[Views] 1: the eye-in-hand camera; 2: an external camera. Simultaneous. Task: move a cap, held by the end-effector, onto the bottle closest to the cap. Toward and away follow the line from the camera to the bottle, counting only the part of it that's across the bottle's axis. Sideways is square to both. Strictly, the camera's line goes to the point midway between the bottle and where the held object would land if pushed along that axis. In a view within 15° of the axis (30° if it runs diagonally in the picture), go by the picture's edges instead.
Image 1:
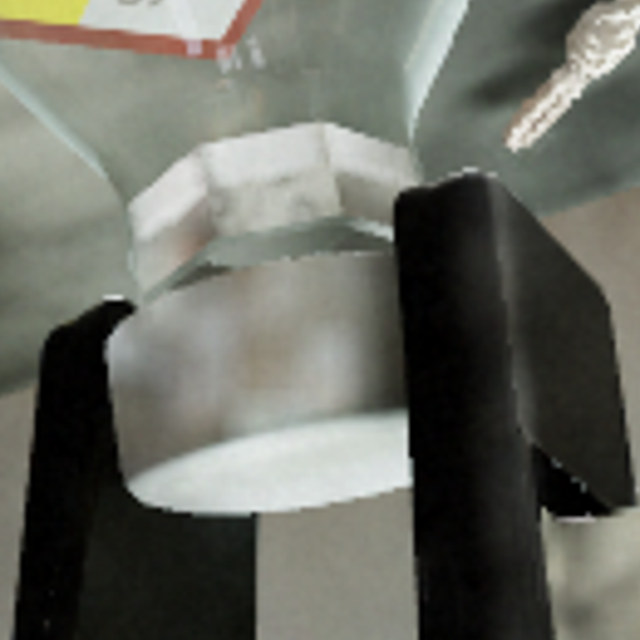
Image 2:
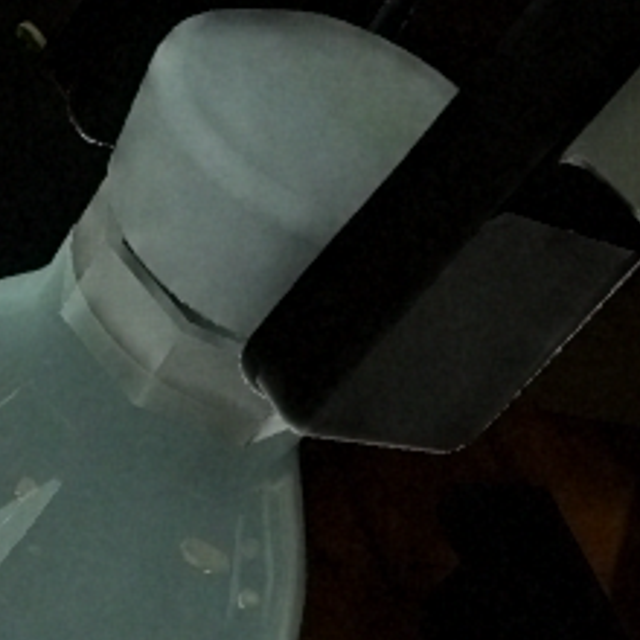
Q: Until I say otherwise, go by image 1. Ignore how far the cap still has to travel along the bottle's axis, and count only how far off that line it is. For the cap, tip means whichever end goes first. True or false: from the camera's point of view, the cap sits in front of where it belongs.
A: True

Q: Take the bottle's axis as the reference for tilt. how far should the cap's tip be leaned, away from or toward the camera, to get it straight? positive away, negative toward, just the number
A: +6.9°

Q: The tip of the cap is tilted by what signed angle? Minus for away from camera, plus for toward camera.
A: +6.9°
